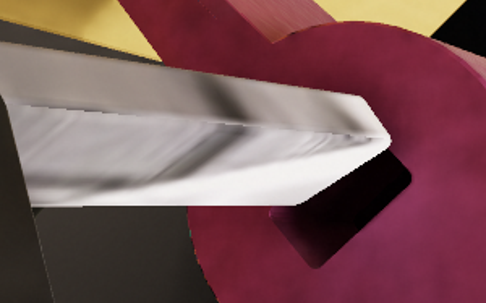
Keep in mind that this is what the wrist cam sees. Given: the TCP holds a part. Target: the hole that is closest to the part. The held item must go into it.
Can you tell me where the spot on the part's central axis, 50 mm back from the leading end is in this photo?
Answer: [120, 133]
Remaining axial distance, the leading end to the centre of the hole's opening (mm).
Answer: 2.5 mm
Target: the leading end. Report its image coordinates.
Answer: [333, 150]
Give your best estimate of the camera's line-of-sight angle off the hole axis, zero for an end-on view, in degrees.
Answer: 27°
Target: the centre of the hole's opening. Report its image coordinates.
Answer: [337, 196]
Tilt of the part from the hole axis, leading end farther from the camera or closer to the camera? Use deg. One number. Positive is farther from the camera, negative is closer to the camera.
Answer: 3
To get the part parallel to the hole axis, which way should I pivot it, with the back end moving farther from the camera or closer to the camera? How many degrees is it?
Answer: Farther, 3°
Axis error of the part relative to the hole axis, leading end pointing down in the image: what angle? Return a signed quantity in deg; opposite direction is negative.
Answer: -3
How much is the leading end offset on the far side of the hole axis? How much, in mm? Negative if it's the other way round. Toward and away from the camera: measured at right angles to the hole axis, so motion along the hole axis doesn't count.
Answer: 0.0
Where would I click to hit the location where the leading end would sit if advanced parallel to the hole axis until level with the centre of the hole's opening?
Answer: [342, 152]
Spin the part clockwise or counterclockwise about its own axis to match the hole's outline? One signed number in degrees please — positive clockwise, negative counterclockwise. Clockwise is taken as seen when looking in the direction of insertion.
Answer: -10
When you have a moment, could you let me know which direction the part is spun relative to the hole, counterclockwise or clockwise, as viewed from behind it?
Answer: Clockwise
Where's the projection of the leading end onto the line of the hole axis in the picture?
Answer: [328, 195]
